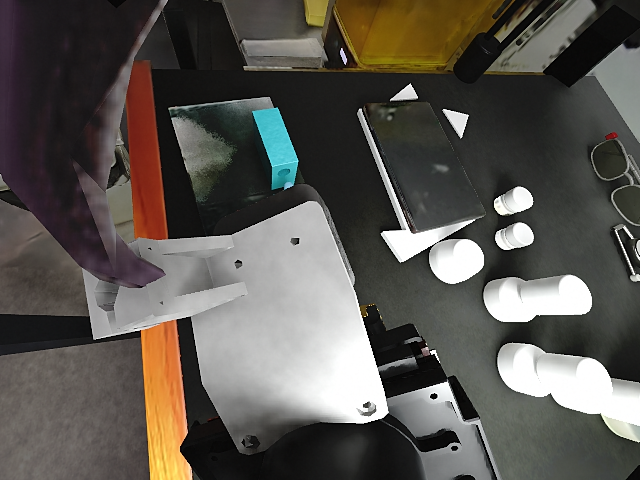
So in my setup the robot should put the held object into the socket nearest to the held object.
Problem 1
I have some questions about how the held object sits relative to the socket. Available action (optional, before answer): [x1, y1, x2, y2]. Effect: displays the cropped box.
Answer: [220, 130, 320, 230]
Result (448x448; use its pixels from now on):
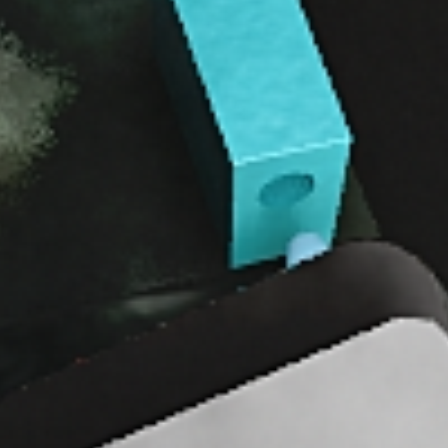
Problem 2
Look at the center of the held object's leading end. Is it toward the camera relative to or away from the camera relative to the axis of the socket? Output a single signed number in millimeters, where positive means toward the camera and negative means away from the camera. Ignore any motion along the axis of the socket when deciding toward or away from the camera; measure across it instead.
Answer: -3.1
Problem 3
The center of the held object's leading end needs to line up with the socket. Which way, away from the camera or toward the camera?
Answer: toward
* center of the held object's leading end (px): [303, 243]
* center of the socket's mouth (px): [286, 190]
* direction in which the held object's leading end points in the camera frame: [-0.35, -0.92, 0.19]
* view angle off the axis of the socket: 61°
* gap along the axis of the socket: 9.2 mm
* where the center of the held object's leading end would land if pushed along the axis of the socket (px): [286, 199]
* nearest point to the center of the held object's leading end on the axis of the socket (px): [303, 234]
